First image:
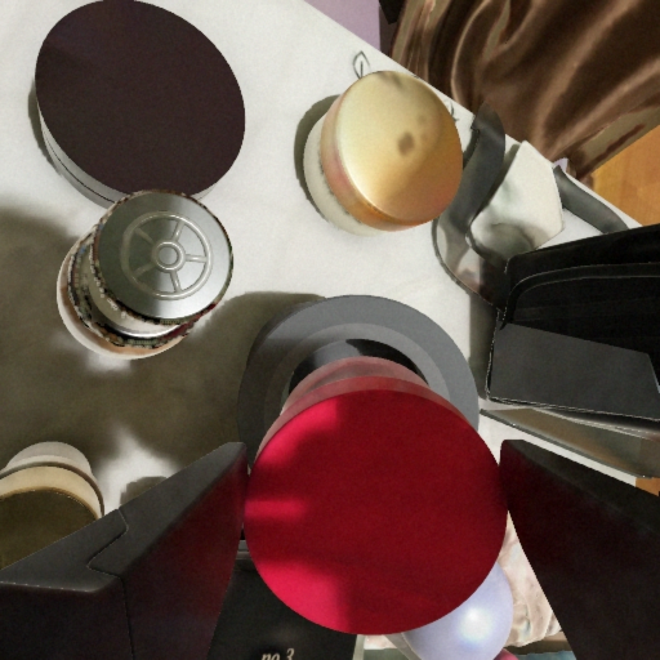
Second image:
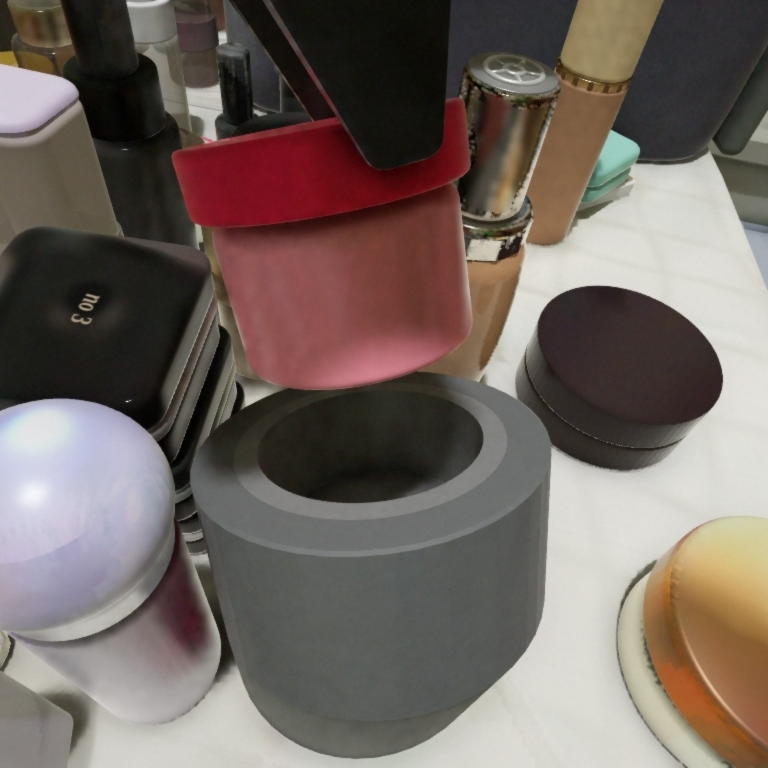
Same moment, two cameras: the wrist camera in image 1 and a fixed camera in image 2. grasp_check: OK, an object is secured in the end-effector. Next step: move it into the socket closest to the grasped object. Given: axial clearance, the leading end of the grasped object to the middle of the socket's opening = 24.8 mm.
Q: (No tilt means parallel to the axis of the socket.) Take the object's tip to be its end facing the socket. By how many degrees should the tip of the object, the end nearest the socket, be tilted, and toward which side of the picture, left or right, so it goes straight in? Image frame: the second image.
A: 5° to the left

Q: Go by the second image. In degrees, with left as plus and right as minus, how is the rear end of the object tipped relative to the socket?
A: +5°

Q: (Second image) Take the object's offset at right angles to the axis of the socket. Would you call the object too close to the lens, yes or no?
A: Yes

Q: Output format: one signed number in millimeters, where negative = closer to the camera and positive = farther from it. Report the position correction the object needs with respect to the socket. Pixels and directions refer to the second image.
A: 0.7

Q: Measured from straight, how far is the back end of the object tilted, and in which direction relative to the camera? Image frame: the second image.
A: 2°, toward the camera

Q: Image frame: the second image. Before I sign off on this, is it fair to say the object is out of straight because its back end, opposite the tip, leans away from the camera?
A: No

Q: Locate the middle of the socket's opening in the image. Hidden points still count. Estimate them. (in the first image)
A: (357, 416)

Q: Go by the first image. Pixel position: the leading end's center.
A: (361, 437)

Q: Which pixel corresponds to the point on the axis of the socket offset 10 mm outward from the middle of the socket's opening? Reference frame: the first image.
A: (357, 424)

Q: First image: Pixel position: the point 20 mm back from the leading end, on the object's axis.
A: (366, 468)

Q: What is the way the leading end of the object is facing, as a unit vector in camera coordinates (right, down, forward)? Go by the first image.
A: [0.00, -0.17, 0.99]

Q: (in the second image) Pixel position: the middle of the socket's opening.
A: (370, 436)

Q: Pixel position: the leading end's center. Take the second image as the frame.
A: (360, 339)

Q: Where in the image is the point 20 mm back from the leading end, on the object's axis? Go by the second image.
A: (342, 249)

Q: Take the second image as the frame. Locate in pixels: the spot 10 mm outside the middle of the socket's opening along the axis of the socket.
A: (366, 398)

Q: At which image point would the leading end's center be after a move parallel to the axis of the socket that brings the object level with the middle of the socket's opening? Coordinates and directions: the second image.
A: (370, 438)

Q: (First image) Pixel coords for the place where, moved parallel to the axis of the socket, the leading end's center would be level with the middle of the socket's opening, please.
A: (359, 416)

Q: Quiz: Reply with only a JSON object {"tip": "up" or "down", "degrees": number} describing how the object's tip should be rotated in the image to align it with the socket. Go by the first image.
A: {"tip": "down", "degrees": 6}

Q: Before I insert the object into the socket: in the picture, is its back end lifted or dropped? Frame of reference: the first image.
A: Dropped
